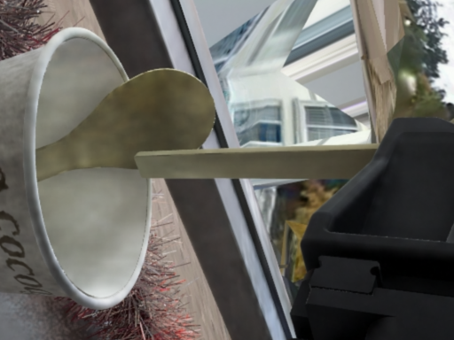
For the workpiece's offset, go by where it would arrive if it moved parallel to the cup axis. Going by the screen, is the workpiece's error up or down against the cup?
The error is down on the screen.

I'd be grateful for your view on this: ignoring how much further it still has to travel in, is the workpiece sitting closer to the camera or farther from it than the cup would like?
farther

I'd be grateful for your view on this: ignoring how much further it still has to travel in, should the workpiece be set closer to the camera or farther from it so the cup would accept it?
closer

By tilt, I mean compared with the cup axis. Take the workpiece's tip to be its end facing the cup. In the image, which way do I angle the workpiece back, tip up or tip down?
Tip down

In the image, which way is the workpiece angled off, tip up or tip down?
Tip up

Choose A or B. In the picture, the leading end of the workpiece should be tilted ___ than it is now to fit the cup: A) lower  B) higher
A

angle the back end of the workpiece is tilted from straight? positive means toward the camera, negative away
+9°

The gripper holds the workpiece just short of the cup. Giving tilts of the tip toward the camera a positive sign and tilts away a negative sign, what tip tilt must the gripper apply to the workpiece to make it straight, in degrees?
+9°

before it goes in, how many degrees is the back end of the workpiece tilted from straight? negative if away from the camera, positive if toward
+9°
